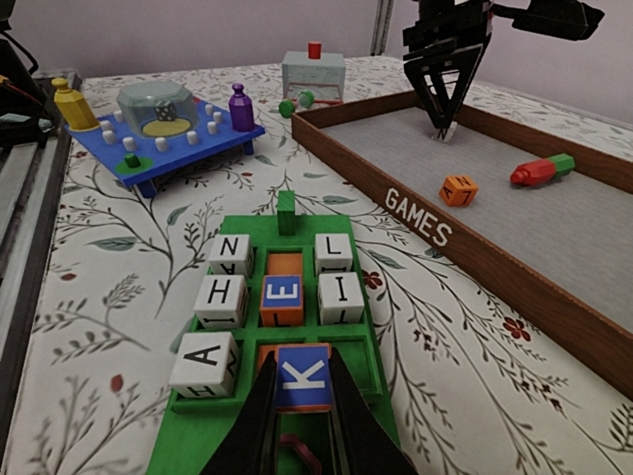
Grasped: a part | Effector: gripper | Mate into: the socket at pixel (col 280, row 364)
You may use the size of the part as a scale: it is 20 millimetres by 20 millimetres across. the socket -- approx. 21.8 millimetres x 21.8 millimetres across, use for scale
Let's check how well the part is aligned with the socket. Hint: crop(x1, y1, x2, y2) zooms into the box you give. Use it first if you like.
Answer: crop(210, 275, 410, 475)
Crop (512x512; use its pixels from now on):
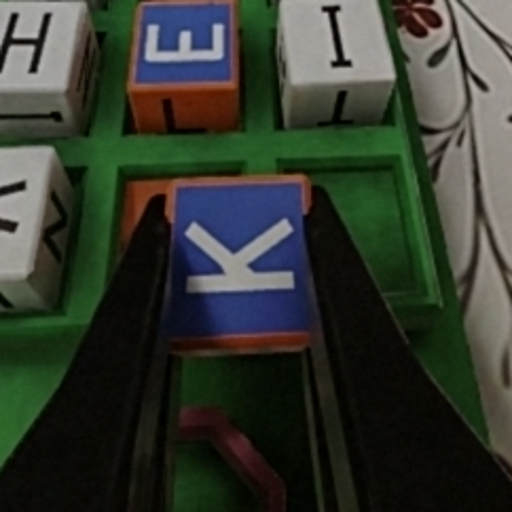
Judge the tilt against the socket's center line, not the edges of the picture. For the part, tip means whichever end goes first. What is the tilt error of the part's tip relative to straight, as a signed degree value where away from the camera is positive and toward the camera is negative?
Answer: +7.3°
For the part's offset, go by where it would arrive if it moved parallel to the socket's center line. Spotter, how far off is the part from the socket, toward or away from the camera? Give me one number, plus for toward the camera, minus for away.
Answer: +11.2 mm
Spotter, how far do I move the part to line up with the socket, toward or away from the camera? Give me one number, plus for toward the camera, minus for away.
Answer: -11.2 mm
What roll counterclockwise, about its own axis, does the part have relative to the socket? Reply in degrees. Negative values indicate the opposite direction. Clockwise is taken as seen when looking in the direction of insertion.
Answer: -0.3
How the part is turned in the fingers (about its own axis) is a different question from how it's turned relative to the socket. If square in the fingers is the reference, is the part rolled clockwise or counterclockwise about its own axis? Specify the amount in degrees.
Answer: 0.4° clockwise
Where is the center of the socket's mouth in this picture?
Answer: (180, 230)
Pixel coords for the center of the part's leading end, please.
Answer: (239, 276)
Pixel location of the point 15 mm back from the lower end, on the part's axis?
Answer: (239, 260)
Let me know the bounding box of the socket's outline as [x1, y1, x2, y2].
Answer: [103, 161, 249, 311]
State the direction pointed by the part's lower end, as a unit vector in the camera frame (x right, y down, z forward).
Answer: [-0.04, 0.60, 0.80]
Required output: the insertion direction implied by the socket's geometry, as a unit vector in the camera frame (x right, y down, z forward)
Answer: [-0.04, 0.70, 0.71]
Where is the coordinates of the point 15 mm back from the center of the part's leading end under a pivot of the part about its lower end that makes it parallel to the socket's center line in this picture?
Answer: (239, 245)
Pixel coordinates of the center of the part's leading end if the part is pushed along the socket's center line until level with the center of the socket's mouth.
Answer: (239, 291)
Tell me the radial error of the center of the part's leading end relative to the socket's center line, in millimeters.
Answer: 14.2
